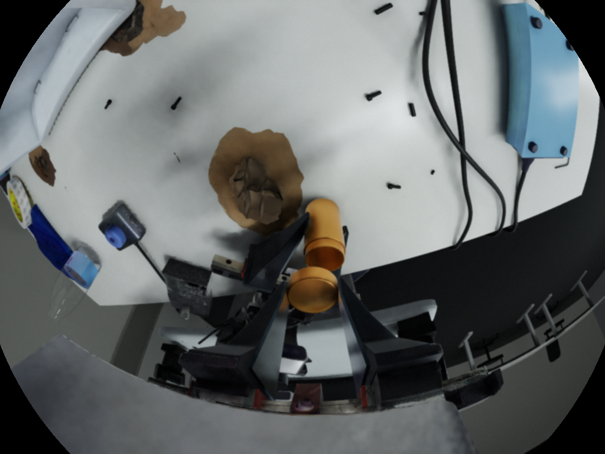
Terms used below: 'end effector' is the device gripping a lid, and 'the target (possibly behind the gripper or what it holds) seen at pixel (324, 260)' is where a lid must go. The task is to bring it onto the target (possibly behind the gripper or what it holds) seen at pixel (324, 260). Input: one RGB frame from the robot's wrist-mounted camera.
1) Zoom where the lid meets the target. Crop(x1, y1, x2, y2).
crop(270, 210, 370, 310)
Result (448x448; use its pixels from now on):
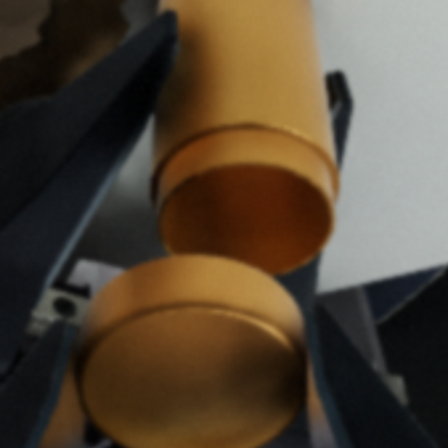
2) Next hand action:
Tilt the lid's back end 12° away from the camera, pivoting on its leading end. Shift the lid 8.8 mm right and 5.4 mm away from the camera. Then guide it straight on.
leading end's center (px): [192, 342]
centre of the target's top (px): [246, 225]
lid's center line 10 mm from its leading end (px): [192, 390]
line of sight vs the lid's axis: 43°
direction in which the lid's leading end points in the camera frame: [0.04, -0.47, 0.88]
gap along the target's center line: 27.7 mm
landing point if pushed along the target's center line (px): [193, 204]
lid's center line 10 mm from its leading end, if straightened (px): [191, 399]
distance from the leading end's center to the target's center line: 10.3 mm
